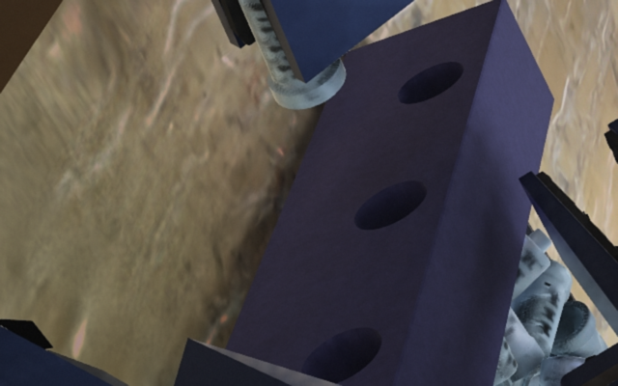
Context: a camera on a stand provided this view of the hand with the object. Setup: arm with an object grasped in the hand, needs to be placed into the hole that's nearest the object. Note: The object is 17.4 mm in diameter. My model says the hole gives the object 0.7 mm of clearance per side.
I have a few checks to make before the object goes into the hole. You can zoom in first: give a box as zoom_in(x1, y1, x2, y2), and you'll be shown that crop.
zoom_in(270, 60, 540, 330)
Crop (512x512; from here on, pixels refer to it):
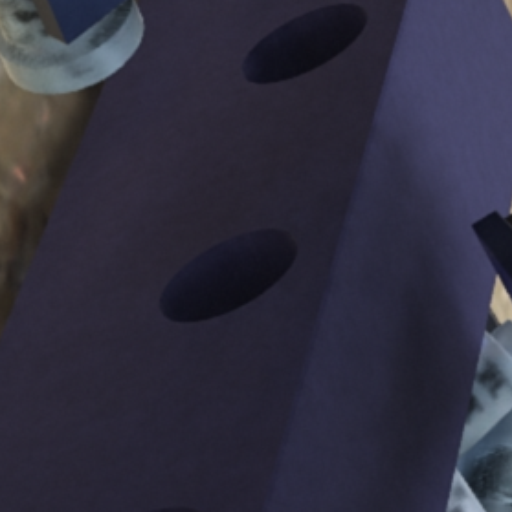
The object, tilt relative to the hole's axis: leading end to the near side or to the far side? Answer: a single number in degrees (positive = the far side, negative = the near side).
+14
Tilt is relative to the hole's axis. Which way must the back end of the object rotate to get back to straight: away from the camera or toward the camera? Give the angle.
Away from the camera, 14°
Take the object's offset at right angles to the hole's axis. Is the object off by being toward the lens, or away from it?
Away from the lens, 7.1 mm.
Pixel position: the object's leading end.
[76, 47]
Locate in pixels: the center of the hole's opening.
[228, 275]
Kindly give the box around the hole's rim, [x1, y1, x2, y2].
[159, 229, 297, 322]
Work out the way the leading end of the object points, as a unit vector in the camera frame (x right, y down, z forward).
[0.33, 0.71, 0.62]
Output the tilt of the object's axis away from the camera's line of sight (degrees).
55
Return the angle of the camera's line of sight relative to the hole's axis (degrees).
64
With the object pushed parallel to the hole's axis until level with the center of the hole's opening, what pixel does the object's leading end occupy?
[195, 265]
